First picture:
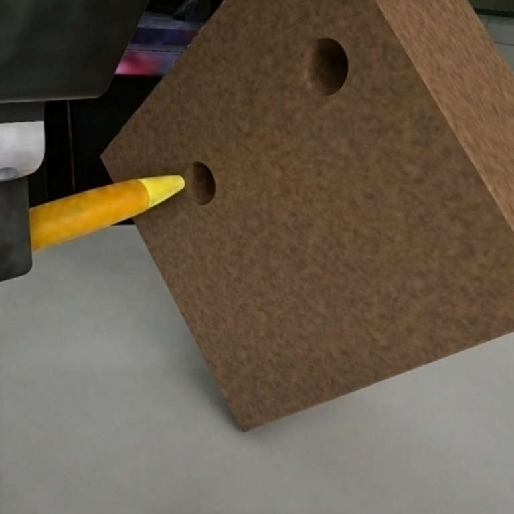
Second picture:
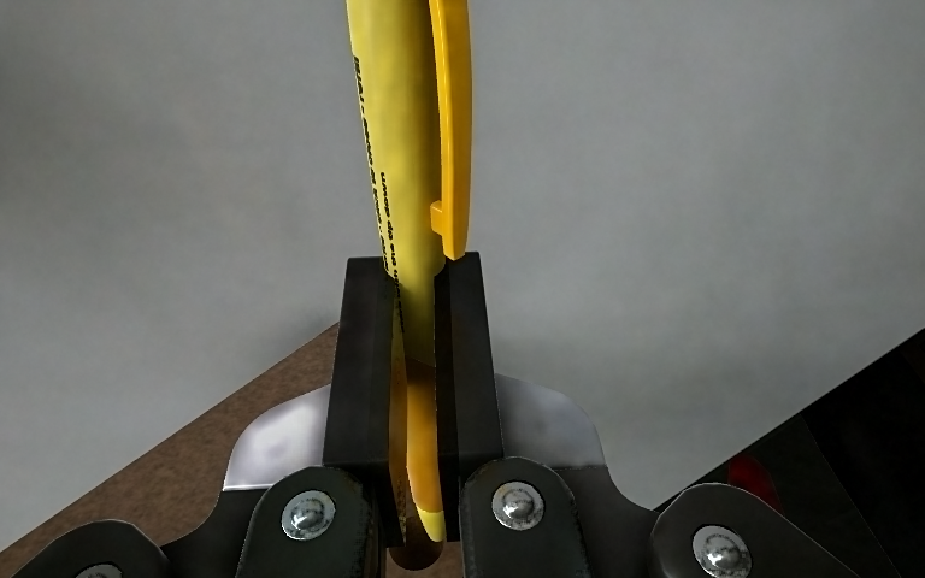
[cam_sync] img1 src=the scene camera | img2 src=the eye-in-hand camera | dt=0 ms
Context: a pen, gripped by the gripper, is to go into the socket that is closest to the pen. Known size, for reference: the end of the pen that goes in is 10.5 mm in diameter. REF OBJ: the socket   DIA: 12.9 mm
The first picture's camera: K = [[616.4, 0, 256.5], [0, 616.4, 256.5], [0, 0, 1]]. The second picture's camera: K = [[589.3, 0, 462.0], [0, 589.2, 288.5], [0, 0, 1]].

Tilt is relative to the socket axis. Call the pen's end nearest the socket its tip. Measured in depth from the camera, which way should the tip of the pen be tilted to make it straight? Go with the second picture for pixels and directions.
Away from the camera
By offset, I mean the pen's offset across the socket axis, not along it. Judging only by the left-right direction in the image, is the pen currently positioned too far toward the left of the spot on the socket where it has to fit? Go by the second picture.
No
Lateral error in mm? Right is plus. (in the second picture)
5.2 mm
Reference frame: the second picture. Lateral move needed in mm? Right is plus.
-5.2 mm
